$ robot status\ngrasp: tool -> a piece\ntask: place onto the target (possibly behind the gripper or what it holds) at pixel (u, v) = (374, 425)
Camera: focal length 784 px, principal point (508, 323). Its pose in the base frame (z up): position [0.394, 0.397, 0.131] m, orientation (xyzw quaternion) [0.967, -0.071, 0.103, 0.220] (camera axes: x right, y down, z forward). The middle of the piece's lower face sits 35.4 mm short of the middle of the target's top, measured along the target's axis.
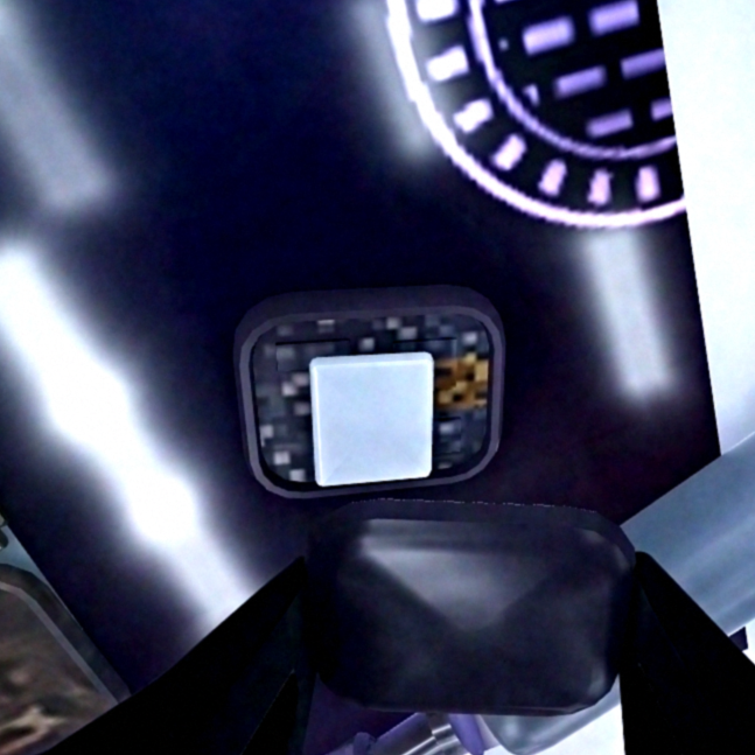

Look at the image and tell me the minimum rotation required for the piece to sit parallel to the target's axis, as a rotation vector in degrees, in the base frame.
[1, 13, 0]
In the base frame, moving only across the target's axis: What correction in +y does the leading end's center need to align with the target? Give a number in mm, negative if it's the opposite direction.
+9.0
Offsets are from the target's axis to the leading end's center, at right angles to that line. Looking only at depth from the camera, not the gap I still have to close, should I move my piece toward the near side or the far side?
Toward the near side.
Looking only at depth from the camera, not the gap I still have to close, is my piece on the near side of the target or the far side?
It's on the far side.
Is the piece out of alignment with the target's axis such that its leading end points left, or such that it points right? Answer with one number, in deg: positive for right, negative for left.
+13
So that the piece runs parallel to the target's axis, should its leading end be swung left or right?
Left
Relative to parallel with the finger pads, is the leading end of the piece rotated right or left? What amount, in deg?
0°
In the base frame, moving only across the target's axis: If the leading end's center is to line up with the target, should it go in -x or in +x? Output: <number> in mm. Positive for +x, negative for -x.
-8.6
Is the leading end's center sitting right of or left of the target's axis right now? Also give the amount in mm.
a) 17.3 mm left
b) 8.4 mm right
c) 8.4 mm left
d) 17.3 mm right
b
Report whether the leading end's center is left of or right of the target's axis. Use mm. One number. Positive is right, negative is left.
+8.4
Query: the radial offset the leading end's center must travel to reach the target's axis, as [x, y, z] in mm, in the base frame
[-8.6, 9.0, 0.0]
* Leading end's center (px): (469, 606)
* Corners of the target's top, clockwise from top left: (308, 364), (435, 357), (432, 479), (314, 490)
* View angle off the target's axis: 32°
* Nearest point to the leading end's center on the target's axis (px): (396, 570)
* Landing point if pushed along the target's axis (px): (432, 458)
